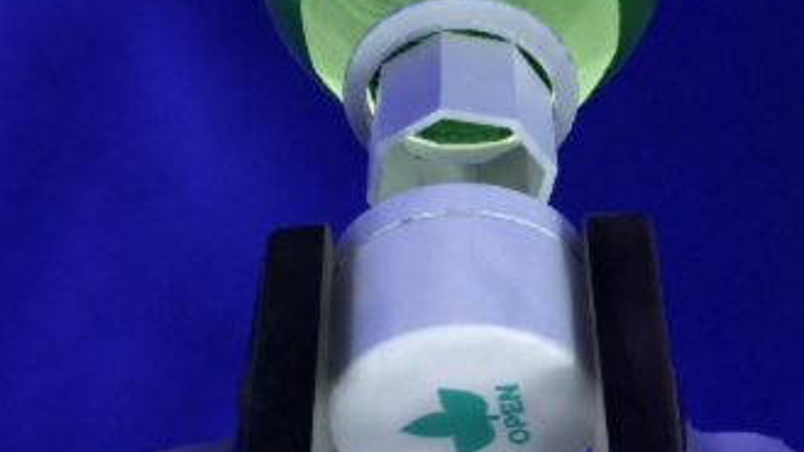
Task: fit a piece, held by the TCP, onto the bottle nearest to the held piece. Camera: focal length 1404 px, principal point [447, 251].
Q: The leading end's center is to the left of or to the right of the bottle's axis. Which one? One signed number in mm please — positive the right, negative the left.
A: 0
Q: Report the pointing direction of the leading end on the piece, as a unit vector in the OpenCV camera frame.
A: [-0.02, -0.73, 0.69]
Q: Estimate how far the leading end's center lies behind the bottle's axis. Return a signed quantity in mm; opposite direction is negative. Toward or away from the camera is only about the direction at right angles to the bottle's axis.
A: -4
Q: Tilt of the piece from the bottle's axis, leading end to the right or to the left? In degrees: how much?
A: 1° left
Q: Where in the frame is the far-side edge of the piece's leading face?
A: [460, 357]
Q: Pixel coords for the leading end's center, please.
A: [460, 274]
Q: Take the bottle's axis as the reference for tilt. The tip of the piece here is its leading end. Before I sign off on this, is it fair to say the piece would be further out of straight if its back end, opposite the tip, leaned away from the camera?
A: Yes
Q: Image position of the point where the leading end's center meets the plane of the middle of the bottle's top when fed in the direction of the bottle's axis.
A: [458, 158]
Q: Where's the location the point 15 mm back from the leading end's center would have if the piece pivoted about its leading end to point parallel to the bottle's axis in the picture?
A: [460, 371]
